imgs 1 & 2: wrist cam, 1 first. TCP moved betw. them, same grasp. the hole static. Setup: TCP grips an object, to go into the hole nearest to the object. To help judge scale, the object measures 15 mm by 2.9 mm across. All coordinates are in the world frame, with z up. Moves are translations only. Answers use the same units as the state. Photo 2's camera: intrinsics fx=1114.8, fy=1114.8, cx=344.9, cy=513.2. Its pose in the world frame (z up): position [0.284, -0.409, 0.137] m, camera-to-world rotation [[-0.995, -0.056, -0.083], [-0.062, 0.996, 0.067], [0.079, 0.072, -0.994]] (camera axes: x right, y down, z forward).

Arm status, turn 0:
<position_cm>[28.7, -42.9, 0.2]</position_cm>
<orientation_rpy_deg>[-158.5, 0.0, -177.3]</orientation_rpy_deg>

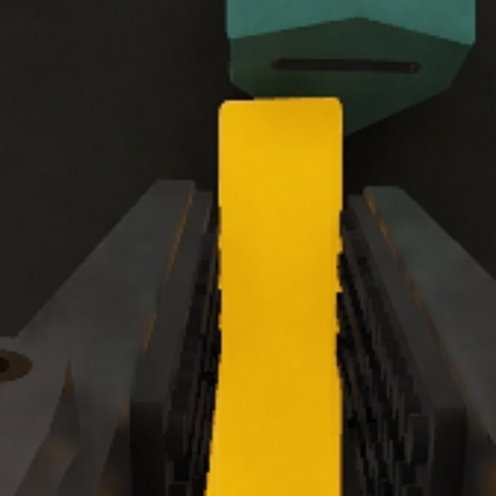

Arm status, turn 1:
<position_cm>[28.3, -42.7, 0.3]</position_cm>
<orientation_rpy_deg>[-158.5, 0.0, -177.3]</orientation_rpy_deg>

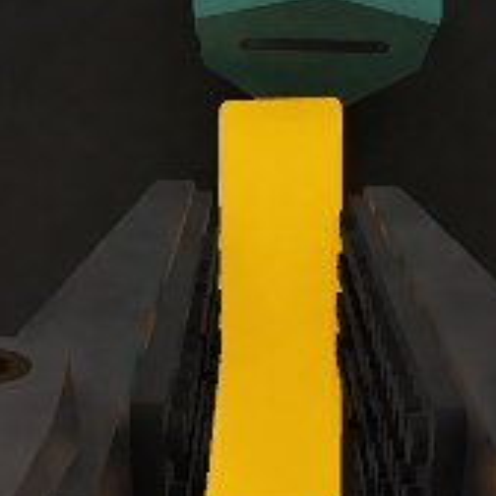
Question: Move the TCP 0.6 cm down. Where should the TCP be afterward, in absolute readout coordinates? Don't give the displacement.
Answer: [28.3, -42.7, -0.3]
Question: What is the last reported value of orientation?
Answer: [-158.5, 0.0, -177.3]
